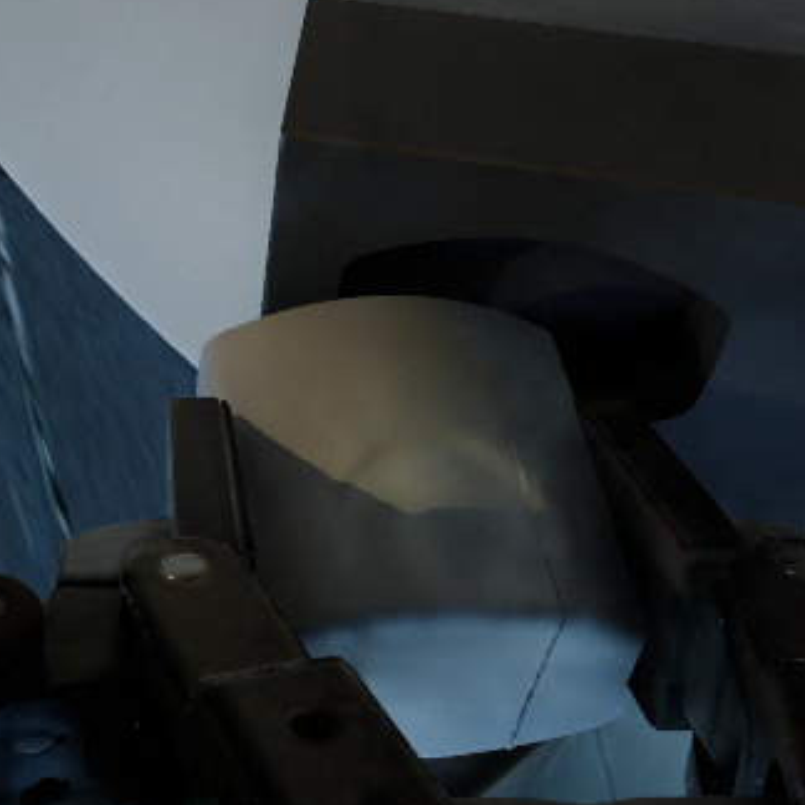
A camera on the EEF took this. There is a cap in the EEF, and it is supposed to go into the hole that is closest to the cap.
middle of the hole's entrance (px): (521, 339)
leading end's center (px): (372, 380)
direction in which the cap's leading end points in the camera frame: [-0.04, -0.72, 0.69]
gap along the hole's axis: 6 mm
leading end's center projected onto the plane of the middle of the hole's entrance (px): (375, 347)
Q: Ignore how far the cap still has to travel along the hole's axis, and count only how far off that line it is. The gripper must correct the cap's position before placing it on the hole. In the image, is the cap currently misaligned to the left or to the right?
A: To the left
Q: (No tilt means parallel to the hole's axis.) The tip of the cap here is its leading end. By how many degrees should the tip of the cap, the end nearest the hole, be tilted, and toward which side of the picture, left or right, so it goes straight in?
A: 13° to the right
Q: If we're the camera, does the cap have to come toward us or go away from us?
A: toward us
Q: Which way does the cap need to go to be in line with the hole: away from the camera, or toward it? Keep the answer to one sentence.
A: It needs to go toward the camera.
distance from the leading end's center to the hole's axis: 18 mm
